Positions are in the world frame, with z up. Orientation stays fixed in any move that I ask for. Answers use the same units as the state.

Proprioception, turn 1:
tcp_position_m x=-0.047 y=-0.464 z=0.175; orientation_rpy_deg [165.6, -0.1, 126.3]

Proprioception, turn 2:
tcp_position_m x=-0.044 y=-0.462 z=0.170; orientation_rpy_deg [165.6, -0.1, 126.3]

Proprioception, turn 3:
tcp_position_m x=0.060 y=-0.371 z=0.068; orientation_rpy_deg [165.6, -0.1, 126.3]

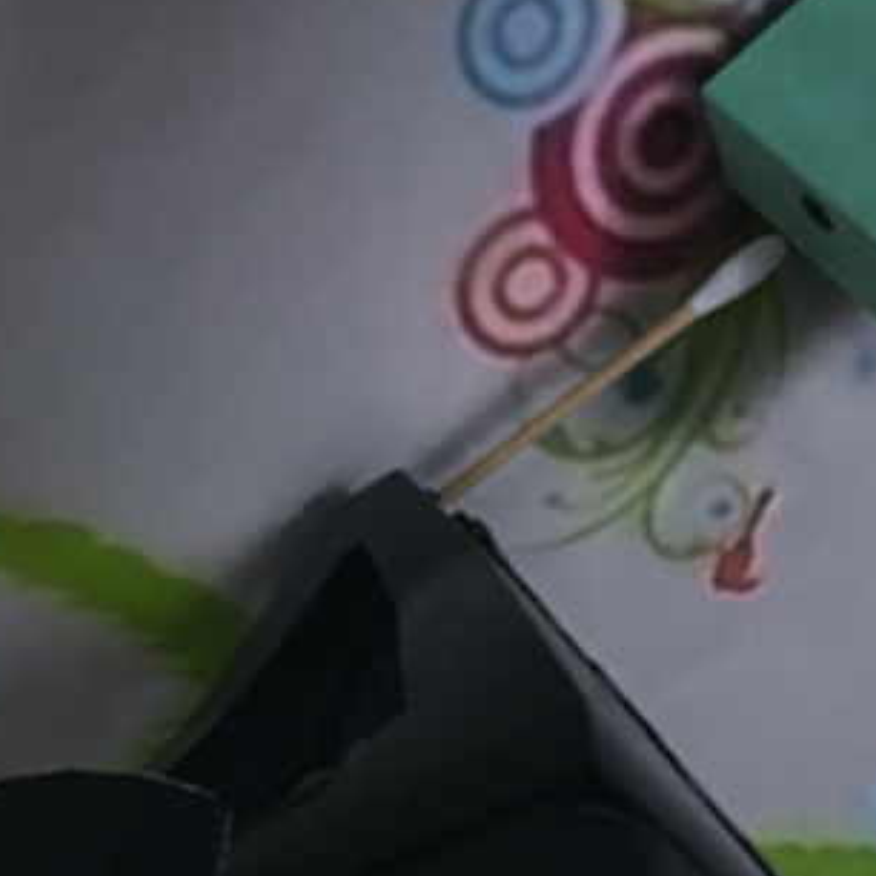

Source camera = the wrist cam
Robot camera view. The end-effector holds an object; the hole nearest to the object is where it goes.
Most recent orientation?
[165.6, -0.1, 126.3]
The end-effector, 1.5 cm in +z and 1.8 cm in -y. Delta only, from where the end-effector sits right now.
x=0.000 y=-0.018 z=0.015
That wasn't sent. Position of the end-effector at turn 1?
x=-0.047 y=-0.464 z=0.175
